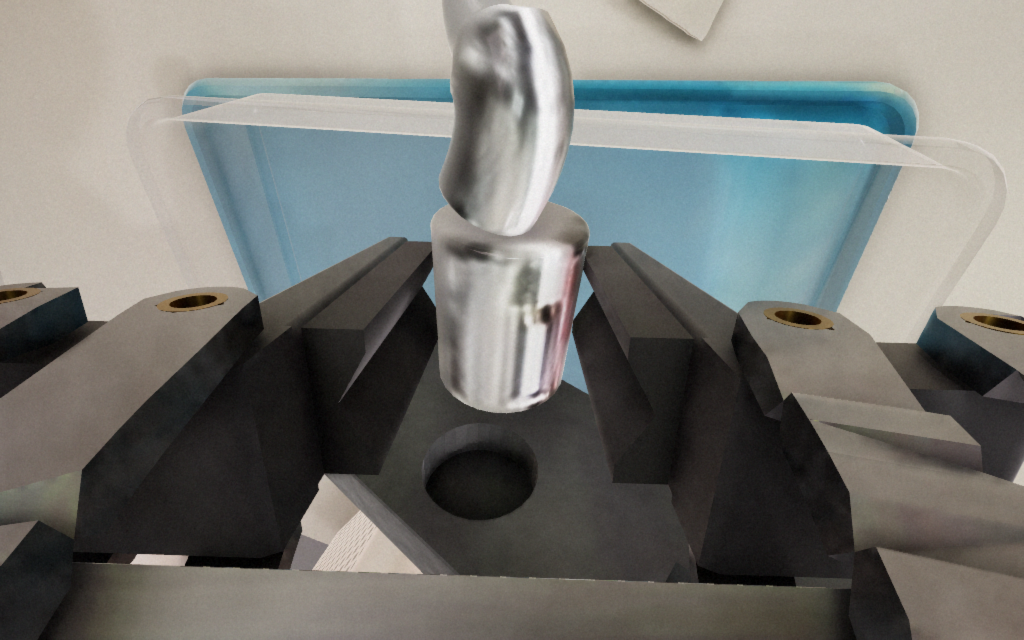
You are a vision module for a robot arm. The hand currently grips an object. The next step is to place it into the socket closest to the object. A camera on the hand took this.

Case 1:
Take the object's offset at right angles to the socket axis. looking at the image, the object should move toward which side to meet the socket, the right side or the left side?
the left side

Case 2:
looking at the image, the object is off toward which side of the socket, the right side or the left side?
the right side

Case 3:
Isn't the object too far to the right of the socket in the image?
Yes

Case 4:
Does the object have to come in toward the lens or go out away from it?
in
